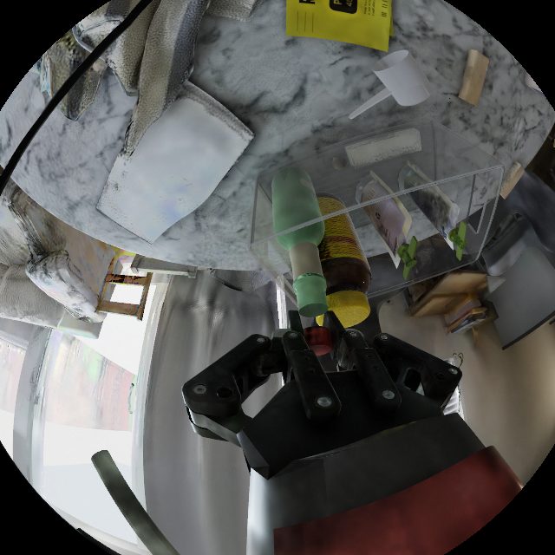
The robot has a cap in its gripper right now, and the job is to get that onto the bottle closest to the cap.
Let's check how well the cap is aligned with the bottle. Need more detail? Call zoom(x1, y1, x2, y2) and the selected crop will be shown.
zoom(260, 270, 360, 370)
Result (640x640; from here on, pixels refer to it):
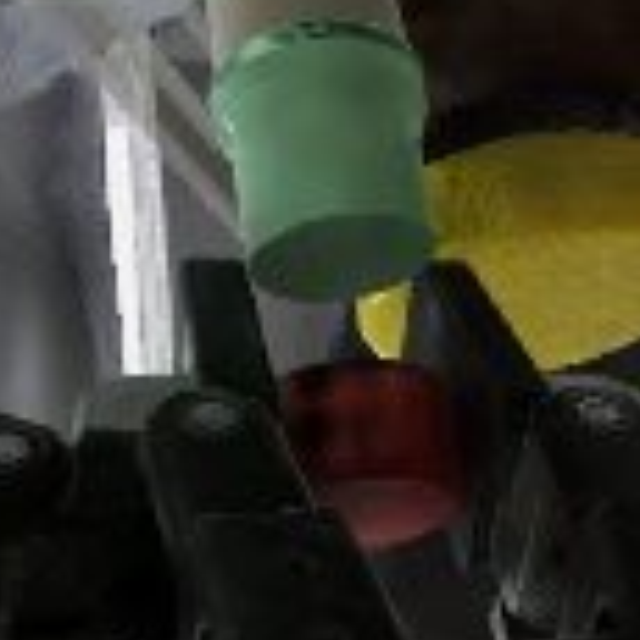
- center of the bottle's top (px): [342, 261]
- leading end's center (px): [341, 407]
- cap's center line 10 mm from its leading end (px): [350, 490]
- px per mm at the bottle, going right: 8.9
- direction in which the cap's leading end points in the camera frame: [-0.02, -0.76, 0.65]
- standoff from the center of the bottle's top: 16 mm
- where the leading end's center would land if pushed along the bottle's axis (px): [323, 276]
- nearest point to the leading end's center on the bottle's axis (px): [361, 394]
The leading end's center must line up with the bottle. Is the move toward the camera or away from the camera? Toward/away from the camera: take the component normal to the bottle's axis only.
toward
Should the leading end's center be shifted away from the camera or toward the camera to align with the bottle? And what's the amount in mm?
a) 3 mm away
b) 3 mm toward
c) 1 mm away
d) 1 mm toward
b
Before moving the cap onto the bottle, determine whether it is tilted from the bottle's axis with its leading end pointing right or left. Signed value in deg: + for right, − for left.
+1
